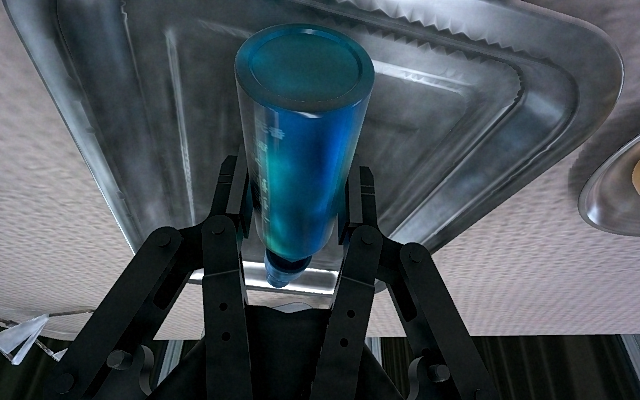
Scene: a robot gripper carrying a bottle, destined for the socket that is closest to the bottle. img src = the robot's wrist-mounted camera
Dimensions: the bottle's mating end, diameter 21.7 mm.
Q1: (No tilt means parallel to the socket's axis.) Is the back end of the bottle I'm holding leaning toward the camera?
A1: Yes.
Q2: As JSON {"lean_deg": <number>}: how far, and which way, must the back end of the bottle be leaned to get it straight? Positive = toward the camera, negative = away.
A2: {"lean_deg": -3.0}
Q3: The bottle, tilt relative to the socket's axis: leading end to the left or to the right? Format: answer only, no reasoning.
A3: Right
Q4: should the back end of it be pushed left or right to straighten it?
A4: right
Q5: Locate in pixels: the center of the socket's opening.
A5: x=289, y=251
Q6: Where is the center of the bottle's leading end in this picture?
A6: x=293, y=243
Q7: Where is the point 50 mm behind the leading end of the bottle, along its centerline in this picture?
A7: x=296, y=198
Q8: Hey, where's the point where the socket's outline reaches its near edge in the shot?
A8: x=281, y=268
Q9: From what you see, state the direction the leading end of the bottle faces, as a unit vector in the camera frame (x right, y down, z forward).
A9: [-0.09, 0.52, 0.85]
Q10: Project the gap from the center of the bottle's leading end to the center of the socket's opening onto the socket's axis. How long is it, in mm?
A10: 12 mm
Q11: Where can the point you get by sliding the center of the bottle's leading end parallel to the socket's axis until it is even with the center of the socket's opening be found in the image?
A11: x=289, y=251
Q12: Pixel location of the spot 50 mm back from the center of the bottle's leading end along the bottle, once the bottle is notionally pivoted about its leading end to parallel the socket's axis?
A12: x=312, y=199
